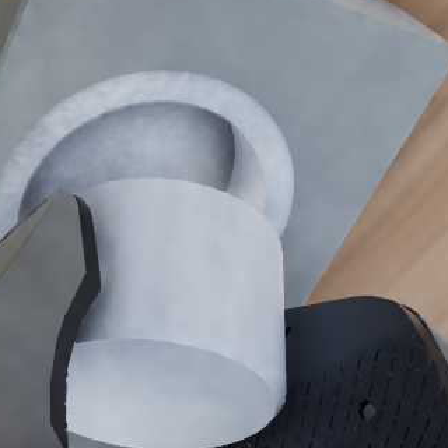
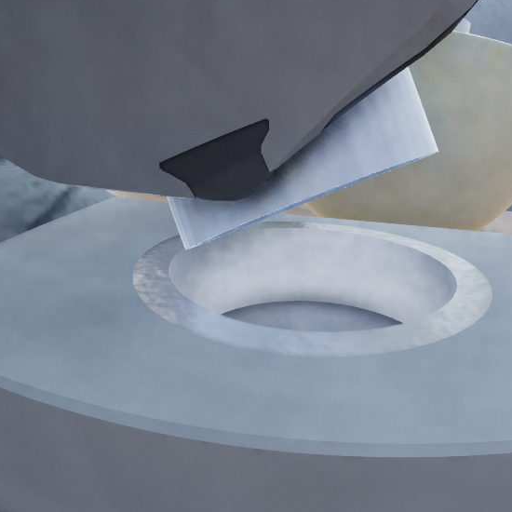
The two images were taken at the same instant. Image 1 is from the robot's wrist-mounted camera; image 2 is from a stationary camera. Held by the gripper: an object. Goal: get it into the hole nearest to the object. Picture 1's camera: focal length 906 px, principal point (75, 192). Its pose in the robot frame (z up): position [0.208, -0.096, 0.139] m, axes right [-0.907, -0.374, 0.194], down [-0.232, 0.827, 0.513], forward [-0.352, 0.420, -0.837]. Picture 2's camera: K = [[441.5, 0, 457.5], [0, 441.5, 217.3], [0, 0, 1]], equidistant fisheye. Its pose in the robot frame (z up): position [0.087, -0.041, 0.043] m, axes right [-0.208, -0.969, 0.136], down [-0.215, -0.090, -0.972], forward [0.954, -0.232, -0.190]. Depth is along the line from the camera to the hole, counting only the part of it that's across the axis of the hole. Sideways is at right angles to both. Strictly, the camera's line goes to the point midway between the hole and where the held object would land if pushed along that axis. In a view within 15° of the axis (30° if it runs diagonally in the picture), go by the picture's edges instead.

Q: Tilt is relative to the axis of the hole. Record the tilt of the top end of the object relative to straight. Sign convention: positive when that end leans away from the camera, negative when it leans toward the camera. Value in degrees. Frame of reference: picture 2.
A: 11°

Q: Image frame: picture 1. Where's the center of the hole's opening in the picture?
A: (143, 216)

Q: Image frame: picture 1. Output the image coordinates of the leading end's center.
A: (158, 253)

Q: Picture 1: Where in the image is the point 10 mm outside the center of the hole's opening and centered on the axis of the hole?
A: (161, 251)

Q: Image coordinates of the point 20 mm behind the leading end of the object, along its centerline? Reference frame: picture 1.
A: (149, 373)

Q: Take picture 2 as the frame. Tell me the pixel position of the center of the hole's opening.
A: (313, 264)

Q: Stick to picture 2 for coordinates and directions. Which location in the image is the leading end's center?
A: (311, 199)

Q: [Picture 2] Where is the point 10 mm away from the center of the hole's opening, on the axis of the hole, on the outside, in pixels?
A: (317, 194)

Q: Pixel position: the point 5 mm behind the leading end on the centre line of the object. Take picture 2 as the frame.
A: (299, 164)

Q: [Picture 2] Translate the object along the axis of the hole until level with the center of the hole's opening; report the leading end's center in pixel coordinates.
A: (307, 264)

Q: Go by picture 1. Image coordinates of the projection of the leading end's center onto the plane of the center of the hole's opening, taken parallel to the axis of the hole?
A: (142, 220)
